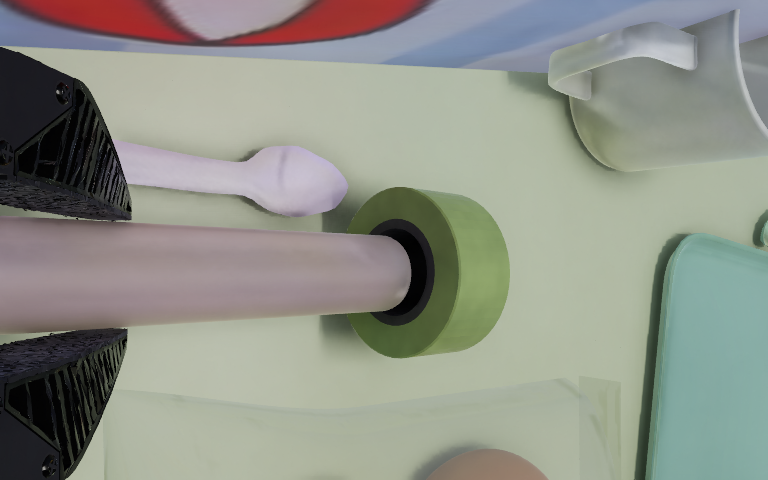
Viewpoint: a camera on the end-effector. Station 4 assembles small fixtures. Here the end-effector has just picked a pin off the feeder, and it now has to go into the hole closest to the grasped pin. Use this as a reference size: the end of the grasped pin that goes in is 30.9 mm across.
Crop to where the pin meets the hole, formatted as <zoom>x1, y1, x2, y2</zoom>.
<zoom>160, 40, 520, 400</zoom>
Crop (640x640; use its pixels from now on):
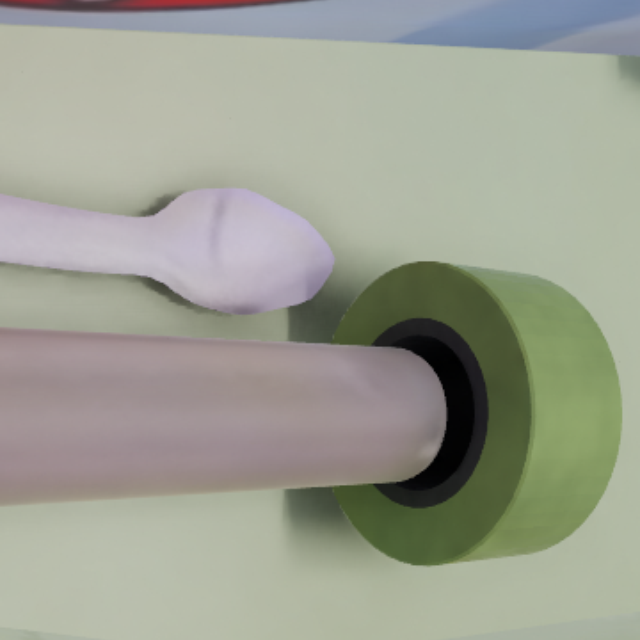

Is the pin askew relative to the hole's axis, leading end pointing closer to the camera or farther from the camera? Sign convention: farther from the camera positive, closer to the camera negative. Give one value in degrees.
1

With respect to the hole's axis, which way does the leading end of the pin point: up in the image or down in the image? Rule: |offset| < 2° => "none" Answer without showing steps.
none

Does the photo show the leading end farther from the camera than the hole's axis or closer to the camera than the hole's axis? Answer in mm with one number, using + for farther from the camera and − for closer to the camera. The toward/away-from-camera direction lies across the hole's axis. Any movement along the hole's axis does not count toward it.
3.1
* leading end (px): [401, 414]
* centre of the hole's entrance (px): [415, 412]
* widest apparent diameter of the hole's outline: 155 px
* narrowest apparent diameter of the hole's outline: 113 px
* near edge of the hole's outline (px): [474, 412]
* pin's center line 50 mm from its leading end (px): [223, 415]
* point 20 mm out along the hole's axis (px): [349, 412]
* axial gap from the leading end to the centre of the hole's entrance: 1.4 mm
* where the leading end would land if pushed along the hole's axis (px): [405, 414]
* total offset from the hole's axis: 3.1 mm
